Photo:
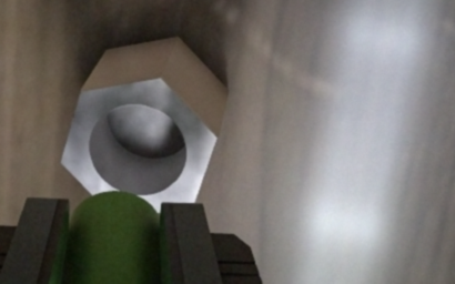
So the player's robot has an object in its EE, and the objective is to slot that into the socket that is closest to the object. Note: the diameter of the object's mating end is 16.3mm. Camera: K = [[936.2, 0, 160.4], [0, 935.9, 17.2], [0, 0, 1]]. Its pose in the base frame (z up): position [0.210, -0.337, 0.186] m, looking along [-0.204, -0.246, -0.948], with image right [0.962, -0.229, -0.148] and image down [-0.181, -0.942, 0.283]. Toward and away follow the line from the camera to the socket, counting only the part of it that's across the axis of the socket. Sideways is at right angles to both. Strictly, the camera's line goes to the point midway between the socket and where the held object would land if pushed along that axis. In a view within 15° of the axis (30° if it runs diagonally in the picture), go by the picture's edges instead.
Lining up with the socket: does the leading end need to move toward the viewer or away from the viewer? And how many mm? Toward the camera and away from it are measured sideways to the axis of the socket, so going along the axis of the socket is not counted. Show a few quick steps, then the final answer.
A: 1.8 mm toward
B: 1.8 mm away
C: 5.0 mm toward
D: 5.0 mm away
Leading end at (115, 229), socket at (137, 150)
Gap along the axis ≈ 20.9 mm
Pushed straight in, it lands at (136, 175)
Its miss has a component of 23.3 px away from the viewer
Scale that way ≈ 4.68 px/mm
Offset = 23.3 / 4.68 = 5.0 mm
=> C

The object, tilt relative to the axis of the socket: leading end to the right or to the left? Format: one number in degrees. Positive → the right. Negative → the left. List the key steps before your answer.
Leading end at (115, 229)
10 mm back along its center line: (113, 267)
If it were straight, that would be at (103, 259)
The difference has a component of 12.0 px to the right
At about 6.19 px/mm, that's 12.0 / 6.19 = 1.9 mm
Its tail end leans asin(1.9 / 10) = 11° that way, so its leading end points to the left
=> -11

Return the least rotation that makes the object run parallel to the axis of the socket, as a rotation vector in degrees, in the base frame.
[-10, -7, 0]

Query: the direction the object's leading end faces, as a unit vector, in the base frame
[-0.12, 0.17, -0.98]

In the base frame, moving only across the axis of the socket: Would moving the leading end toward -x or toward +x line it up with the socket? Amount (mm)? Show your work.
Move to the right ≈ -1.6 mm, along [0.83, -0.55, 0.00]
Move away from the viewer ≈ -5.0 mm, along [-0.55, -0.83, 0.00]
x: -1.6 × 0.83 + -5.0 × -0.55 = 1.4 mm
=> 1.4 mm +x

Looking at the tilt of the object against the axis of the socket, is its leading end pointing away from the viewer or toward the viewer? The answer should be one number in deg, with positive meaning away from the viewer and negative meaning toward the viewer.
-4

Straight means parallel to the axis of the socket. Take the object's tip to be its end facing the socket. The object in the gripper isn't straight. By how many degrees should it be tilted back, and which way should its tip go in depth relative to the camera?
4°, tip away from the camera

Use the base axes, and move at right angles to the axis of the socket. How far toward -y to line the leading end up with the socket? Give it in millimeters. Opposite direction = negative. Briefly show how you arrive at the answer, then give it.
Move to the right ≈ -1.6 mm, along [0.83, -0.55, 0.00]
Move away from the viewer ≈ -5.0 mm, along [-0.55, -0.83, 0.00]
y: -1.6 × -0.55 + -5.0 × -0.83 = 5.0 mm
=> -5.0

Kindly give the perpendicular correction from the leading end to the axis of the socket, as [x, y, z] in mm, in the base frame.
[1.4, 5.0, 0.0]

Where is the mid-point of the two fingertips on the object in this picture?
(112, 274)

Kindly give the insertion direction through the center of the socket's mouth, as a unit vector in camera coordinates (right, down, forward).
[0.15, -0.28, 0.95]
